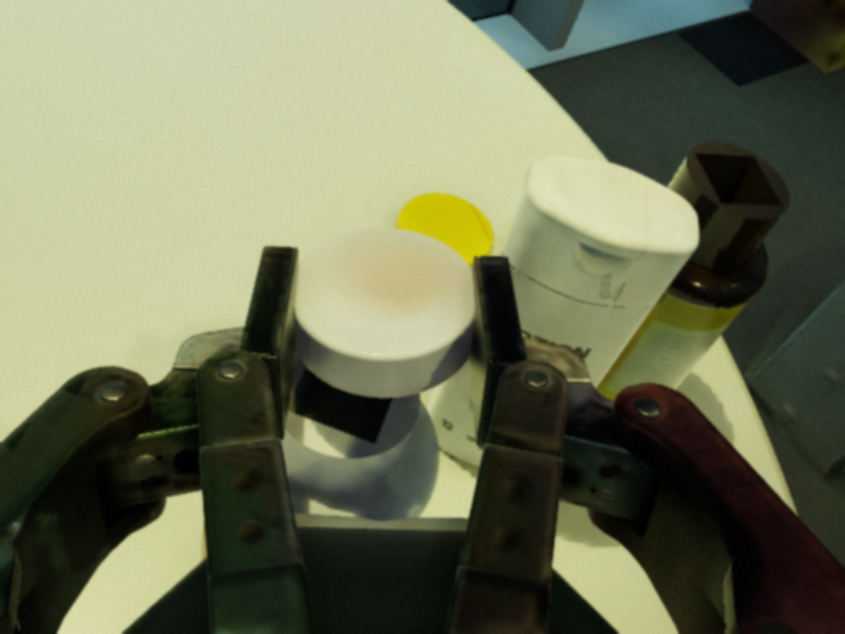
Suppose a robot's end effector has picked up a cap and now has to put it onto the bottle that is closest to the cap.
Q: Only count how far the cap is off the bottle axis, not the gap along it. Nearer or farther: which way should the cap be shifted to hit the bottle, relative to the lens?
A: Nearer
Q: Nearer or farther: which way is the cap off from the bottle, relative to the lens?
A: Farther
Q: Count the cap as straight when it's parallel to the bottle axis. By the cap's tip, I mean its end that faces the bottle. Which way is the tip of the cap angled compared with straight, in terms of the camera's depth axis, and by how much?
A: Toward the camera, 4°
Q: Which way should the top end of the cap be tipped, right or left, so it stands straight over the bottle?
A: It should be tipped right.
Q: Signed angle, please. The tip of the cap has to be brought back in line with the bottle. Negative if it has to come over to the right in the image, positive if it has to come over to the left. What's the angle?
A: 12°
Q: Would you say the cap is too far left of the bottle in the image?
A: No
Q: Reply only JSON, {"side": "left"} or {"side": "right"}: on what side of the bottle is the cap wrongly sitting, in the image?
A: {"side": "right"}
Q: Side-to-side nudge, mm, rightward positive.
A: -3.9 mm
